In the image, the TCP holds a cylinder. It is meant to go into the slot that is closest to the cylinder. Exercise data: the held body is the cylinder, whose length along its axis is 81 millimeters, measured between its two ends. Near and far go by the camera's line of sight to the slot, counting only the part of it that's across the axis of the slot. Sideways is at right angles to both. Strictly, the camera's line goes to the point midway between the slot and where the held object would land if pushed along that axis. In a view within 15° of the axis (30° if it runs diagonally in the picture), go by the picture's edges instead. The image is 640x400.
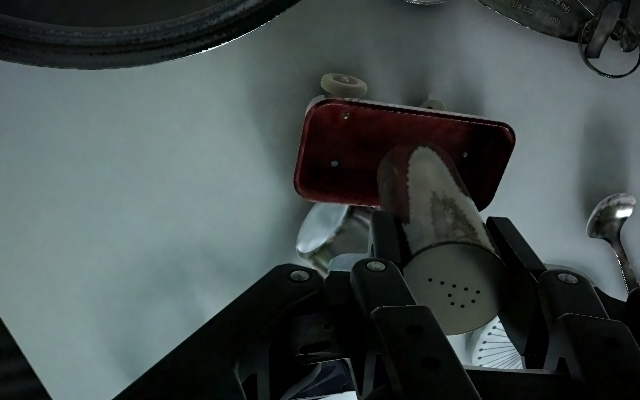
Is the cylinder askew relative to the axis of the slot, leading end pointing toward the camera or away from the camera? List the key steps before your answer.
Leading end at [415, 176]
50 mm back along its center line: [434, 235]
If it were straight, that would be at [463, 243]
The difference has a component of 20.6 px toward the camera
At about 2.24 px/mm, that's 20.6 / 2.24 = 9.2 mm
Its rear end leans asin(9.2 / 50) = 11° that way, so its leading end points away from the camera
Final answer: Away

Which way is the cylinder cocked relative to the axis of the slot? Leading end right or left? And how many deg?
Right, 7°
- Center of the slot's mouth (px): [406, 163]
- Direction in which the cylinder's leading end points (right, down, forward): [0.05, -0.44, 0.90]
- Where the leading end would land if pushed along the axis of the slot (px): [406, 163]
